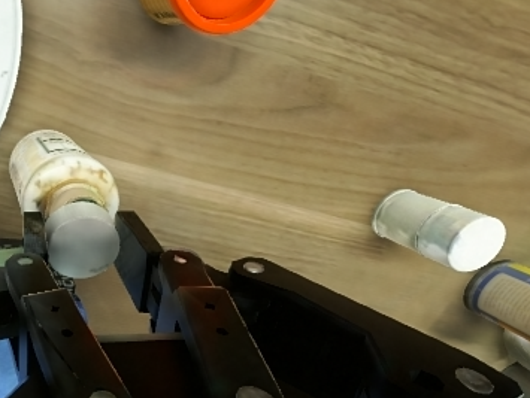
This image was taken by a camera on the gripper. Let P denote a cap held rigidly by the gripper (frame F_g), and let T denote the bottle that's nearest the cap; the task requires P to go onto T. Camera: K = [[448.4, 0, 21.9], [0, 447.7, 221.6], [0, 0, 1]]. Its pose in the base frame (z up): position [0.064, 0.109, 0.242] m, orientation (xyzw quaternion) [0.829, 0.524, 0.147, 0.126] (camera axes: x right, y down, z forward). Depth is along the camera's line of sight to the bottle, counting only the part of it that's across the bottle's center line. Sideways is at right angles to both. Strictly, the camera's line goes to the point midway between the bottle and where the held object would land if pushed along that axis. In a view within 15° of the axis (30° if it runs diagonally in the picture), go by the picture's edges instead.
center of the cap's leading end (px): (78, 233)
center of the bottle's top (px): (82, 222)
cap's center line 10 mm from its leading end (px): (82, 247)
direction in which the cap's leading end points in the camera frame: [-0.06, -0.50, 0.87]
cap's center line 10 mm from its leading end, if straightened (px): (84, 244)
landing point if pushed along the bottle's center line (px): (75, 229)
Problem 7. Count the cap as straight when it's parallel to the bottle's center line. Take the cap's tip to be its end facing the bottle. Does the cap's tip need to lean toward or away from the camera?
It needs to lean away from the camera.
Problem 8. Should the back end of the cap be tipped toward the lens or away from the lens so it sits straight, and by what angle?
Toward the lens, 6°
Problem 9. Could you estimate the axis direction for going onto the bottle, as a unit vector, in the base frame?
[0.00, 0.00, -1.00]
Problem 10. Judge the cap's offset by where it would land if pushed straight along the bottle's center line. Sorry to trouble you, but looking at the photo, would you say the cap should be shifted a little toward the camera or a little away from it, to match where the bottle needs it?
toward
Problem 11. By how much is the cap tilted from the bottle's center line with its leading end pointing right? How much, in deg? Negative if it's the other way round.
7
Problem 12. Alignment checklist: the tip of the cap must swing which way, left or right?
left
